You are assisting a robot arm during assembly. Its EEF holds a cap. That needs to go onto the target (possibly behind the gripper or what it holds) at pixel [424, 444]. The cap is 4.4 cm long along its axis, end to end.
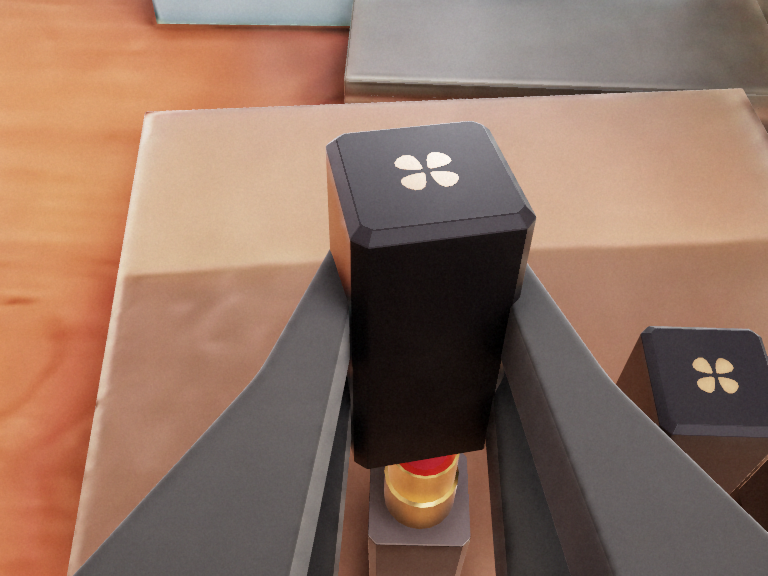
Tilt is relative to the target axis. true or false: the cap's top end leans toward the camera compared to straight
false
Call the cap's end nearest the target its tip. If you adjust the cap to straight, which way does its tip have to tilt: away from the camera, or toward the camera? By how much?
Away from the camera, 8 degrees
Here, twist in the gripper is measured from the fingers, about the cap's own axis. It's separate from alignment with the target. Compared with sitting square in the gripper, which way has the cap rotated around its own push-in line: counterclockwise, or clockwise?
It has rotated counterclockwise, by 13 degrees.
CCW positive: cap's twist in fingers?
+13°
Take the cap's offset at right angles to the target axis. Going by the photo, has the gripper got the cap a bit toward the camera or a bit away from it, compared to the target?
A bit toward the camera, 4.7 mm.
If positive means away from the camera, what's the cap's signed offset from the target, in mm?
-4.7 mm
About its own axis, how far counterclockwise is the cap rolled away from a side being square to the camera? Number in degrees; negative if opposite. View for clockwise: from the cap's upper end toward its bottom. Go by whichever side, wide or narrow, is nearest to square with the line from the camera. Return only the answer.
+16
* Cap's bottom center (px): (409,402)
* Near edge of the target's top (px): (421,478)
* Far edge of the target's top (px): (427,412)
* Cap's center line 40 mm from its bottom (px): (424,197)
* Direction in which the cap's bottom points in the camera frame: [-0.02, 0.71, 0.71]
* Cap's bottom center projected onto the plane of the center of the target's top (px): (405,466)
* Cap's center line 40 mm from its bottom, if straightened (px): (421,230)
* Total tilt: 8°
